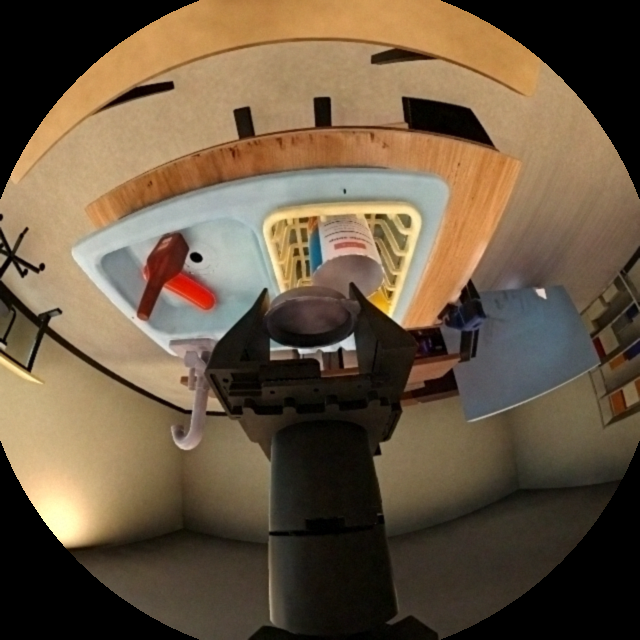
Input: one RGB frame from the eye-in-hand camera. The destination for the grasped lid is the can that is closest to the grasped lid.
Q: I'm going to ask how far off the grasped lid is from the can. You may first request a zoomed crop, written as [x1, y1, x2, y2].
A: [170, 220, 410, 460]
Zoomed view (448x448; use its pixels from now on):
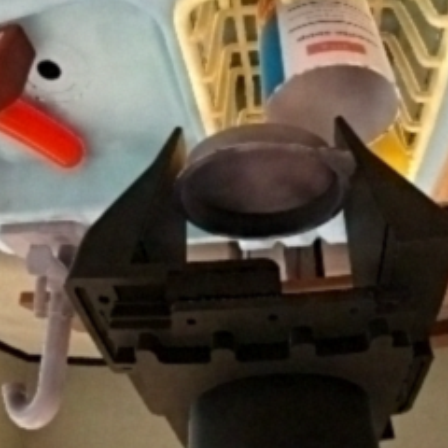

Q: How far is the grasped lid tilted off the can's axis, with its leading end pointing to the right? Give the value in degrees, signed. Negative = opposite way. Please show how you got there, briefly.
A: Leading end at (261, 173)
10 mm back along its center line: (262, 196)
If it were straight, that would be at (262, 196)
The difference has a component of 0.0 px to the left
At about 2.68 px/mm, that's 0.0 / 2.68 = 0.0 mm
Its back end leans asin(0.0 / 10) = 0° that way
=> 0

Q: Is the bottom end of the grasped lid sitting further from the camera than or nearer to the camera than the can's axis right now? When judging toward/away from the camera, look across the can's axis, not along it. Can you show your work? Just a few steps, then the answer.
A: Leading end at (261, 173), can at (333, 114)
Gap along the axis ≈ 33.3 mm
Pushed straight in, it lands at (257, 110)
Its miss has a component of 13.2 px nearer to the camera
Scale that way ≈ 1.54 px/mm
Offset = 13.2 / 1.54 = 8.6 mm
=> Nearer

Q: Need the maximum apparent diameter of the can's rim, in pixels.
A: 134

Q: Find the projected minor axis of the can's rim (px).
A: 89

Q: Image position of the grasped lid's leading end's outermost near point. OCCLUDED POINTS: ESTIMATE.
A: (248, 123)

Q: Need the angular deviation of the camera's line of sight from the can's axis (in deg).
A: 49
